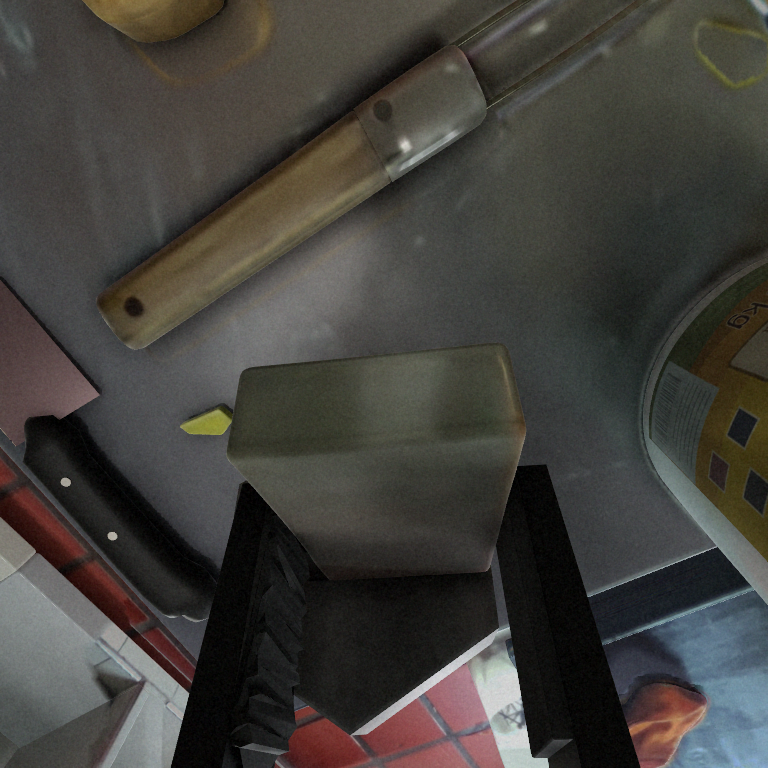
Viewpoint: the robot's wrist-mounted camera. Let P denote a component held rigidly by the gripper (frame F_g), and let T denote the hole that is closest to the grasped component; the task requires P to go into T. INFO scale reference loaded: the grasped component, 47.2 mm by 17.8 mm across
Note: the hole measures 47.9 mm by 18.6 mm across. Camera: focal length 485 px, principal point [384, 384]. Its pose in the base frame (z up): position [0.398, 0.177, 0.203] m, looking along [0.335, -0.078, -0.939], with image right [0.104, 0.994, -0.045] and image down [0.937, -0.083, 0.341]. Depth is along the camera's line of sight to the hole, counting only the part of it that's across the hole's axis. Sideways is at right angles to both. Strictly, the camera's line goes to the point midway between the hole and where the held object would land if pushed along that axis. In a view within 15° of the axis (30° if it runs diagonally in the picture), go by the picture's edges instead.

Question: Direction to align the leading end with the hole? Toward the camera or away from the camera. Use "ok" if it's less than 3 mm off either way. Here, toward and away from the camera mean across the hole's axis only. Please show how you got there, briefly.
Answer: Leading end at [405, 546], hole at [354, 547]
Gap along the axis ≈ 0.9 mm
Pushed straight in, it lands at [405, 547]
Its miss has a component of 20.9 px toward the camera
Scale that way ≈ 3.31 px/mm
Offset = 20.9 / 3.31 = 6.3 mm
Final answer: Away
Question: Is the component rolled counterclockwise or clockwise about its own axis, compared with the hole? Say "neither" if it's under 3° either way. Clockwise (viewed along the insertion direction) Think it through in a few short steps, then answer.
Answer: Across its leading end, its midline runs from [328, 551] to [483, 541]
Matched to the hole, that would run from [328, 549] to [483, 543]
So it's rolled about 1° counterclockwise
Final answer: neither
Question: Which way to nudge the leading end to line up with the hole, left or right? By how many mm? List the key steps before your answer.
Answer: Leading end at [405, 546], hole at [354, 547]
Gap along the axis ≈ 0.9 mm
Pushed straight in, it lands at [405, 547]
Its miss has a component of 47.7 px right
Scale that way ≈ 3.36 px/mm
Offset = 47.7 / 3.36 = 14.2 mm
Final answer: Left, 14.2 mm
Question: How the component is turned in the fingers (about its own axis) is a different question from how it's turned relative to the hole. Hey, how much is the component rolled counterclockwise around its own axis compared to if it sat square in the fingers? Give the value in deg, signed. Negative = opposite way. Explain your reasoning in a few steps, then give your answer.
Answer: Across its leading end, its midline runs from [328, 551] to [483, 541]
Square in the fingers, that would run from [328, 550] to [483, 542]
So it's rolled about 0°
Final answer: 0
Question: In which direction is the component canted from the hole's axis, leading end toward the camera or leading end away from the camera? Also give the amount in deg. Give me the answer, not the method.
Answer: Away, 1°
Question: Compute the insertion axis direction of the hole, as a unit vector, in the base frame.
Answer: [0.82, 0.00, -0.57]
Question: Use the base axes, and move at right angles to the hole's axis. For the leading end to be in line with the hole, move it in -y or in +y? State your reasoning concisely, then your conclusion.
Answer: Move right ≈ -14.2 mm, along [-0.20, 0.94, -0.29]
Move away from the camera ≈ 6.3 mm, along [-0.53, -0.35, -0.77]
y: -14.2 × 0.94 + 6.3 × -0.35 = -15.6 mm
Final answer: -y
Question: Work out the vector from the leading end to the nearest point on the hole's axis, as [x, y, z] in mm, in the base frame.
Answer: [-0.5, -15.5, -0.8]
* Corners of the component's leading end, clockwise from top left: [329, 522], [479, 512], [488, 573], [327, 582]
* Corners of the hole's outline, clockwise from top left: [280, 521], [431, 513], [435, 576], [273, 582]
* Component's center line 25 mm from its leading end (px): [398, 518]
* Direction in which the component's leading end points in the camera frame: [0.11, 0.56, 0.82]
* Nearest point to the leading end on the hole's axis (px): [353, 546]
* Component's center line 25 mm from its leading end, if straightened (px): [397, 516]
